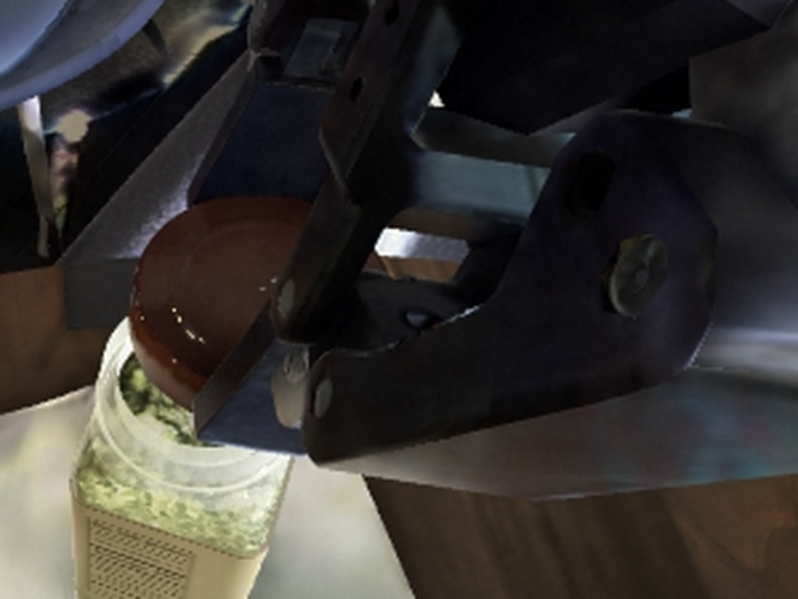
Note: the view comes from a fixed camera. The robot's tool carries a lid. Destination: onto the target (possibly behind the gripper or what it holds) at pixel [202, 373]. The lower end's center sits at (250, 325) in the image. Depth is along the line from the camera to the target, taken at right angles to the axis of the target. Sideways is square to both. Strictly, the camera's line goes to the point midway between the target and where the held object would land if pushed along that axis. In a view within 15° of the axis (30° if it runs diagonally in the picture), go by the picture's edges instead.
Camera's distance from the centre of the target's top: 19.6 cm
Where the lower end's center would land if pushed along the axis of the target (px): (246, 340)
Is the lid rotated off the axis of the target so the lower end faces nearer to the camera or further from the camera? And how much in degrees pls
1° further
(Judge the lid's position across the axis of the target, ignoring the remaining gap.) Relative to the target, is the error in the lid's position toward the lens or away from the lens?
Away from the lens
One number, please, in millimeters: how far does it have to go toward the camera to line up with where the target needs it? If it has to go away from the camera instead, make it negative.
+9.2 mm
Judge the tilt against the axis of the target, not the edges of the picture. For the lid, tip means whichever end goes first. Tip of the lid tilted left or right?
Left
